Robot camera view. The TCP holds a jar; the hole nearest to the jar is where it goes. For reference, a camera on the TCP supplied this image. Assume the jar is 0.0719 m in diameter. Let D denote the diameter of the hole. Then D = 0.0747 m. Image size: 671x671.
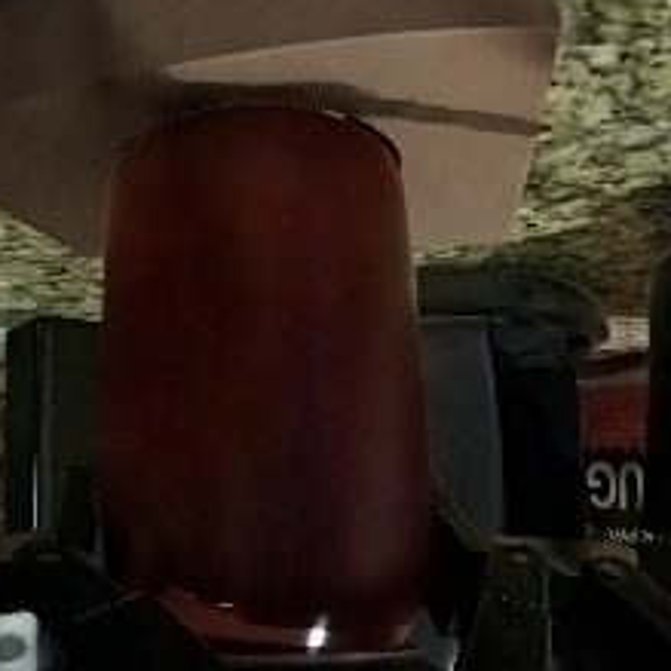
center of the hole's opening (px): [257, 173]
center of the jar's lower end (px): [254, 182]
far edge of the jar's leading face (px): [257, 243]
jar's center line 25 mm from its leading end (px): [258, 272]
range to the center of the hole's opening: 19.2 cm
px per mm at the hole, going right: 3.9
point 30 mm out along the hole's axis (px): [262, 282]
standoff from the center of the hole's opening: 6.1 mm
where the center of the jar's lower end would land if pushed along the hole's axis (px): [253, 160]
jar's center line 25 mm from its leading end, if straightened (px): [258, 277]
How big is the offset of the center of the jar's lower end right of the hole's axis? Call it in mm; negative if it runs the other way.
-0.9
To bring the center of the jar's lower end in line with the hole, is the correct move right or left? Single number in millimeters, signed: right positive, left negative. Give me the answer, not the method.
0.9
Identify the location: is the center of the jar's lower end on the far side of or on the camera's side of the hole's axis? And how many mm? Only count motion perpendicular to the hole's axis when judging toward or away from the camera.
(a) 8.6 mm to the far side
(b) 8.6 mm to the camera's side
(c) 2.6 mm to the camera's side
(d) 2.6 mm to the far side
b
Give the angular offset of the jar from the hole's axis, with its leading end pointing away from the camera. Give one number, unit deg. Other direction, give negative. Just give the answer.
8
